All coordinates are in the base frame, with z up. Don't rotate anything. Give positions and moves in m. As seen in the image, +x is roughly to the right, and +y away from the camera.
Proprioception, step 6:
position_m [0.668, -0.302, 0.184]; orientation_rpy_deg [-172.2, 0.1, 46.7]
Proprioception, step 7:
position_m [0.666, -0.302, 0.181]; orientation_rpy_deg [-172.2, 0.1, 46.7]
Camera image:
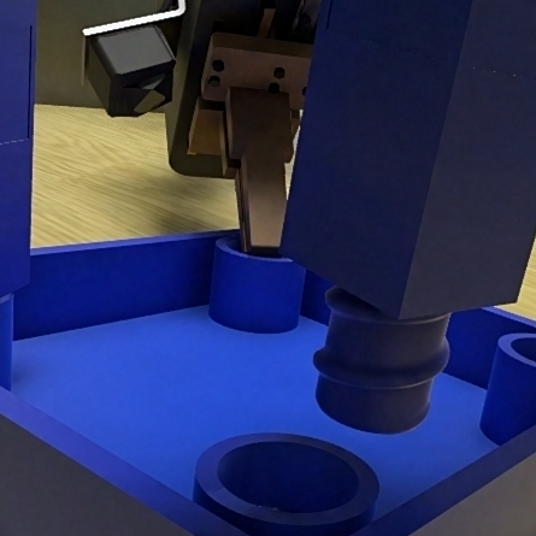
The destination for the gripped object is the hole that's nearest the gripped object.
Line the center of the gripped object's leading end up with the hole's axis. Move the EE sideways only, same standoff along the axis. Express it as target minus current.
[-0.012, -0.011, 0.000]
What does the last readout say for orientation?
[-172.2, 0.1, 46.7]
